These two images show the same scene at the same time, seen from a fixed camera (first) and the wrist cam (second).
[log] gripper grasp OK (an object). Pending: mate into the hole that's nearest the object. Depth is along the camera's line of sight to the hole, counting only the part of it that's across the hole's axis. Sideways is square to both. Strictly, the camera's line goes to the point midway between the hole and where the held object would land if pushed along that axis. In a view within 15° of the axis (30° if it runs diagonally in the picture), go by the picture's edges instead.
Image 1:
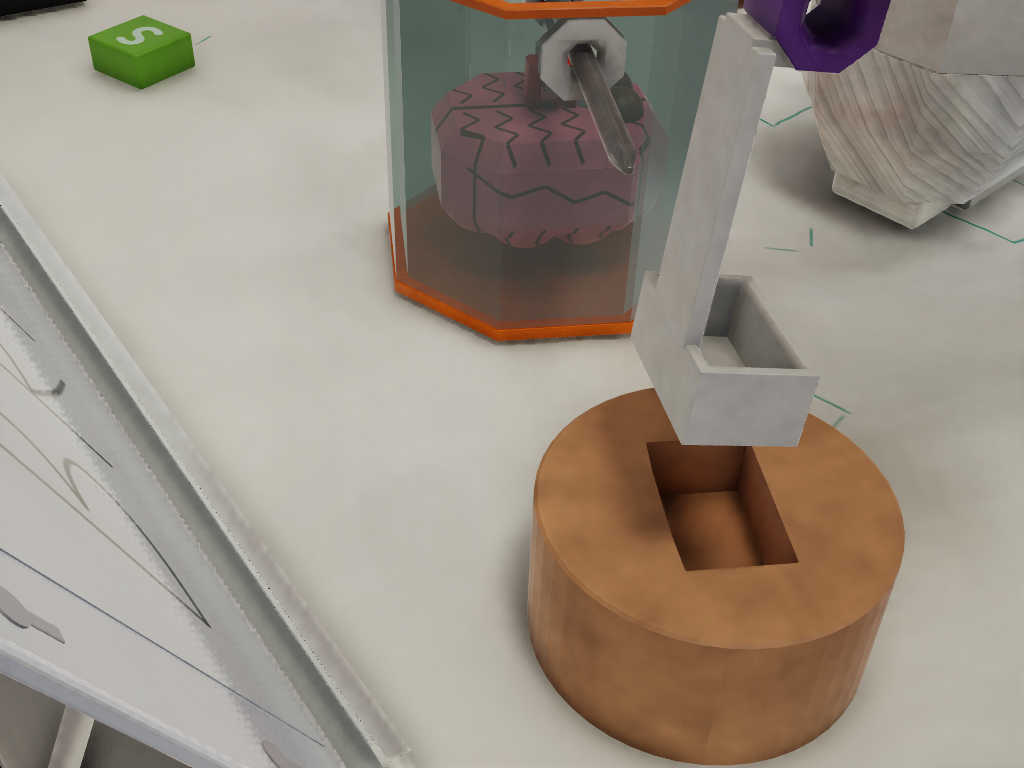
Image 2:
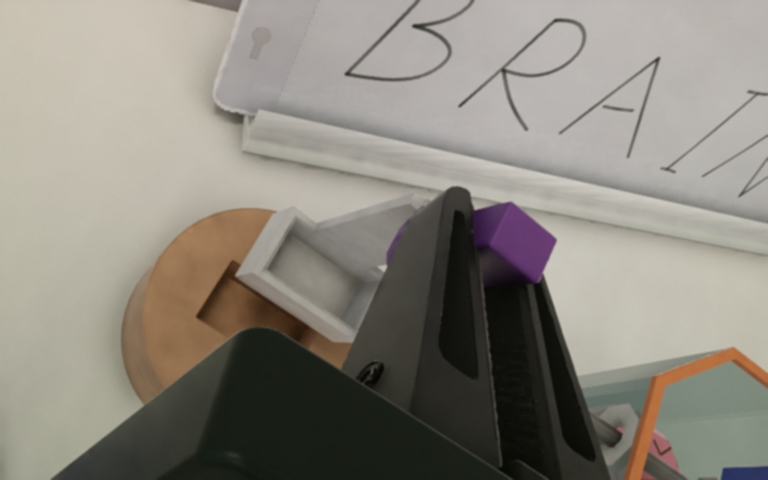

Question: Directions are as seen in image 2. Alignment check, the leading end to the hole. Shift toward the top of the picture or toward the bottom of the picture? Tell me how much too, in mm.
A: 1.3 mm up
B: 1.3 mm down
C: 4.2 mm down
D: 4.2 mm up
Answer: C
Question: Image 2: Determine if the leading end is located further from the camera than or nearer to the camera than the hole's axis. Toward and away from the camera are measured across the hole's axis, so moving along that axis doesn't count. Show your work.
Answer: Image 2: leading end at (303, 278), hole at (262, 318)
Image 1: leading end at (709, 389), hole at (717, 499)
Let g be the gap along the axis, d the offset away from image 2's camera, and s the offset downward in image 2
s ≈ -4.2 mm
In image 2 it looks 16.8 mm out along the axis: 0.37 g + 0.93 d + 0.02 s = 16.8
In image 1 it looks 20.8 mm out along the axis: 0.72 g + 0.06 d + 0.69 s = 20.8
Solving: g = 32.5 mm, d = 5.2 mm
So: further
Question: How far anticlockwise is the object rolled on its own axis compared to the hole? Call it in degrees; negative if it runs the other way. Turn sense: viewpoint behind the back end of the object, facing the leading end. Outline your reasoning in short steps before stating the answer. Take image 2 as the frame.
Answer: Across its leading end, its midline runs from (285, 310) to (321, 247)
Matched to the hole, that would run from (284, 309) to (322, 248)
So it's rolled about 2° anticlockwise
So: 2
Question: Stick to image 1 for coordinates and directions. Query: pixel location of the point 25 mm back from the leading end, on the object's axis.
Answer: (739, 277)
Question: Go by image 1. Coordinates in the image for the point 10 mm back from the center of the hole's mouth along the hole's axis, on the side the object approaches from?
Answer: (723, 465)
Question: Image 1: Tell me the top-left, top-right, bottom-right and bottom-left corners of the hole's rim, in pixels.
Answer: (643, 442), (747, 436), (799, 562), (682, 571)
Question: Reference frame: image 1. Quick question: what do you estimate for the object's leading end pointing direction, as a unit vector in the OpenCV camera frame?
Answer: [-0.14, 0.84, 0.53]
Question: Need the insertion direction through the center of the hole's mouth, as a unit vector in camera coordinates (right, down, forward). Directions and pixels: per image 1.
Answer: [-0.03, 0.77, 0.64]
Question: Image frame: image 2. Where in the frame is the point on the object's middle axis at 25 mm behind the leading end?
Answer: (339, 272)
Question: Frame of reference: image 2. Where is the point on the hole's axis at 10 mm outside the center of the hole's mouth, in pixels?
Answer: (272, 312)
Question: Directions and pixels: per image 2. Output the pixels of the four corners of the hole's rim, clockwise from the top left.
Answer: (232, 257), (324, 319), (292, 379), (195, 316)
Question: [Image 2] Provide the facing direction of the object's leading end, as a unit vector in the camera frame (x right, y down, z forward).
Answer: [-0.49, 0.11, 0.87]
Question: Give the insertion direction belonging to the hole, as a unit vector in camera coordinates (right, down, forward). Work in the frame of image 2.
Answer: [-0.46, 0.27, 0.84]
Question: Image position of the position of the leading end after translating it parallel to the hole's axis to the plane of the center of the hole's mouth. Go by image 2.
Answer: (268, 300)
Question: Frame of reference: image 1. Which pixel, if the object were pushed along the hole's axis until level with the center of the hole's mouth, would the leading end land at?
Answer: (689, 506)
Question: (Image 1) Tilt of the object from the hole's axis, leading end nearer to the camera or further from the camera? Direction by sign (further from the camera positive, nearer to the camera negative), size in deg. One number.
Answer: -8
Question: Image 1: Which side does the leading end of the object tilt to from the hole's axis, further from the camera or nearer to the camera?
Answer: nearer
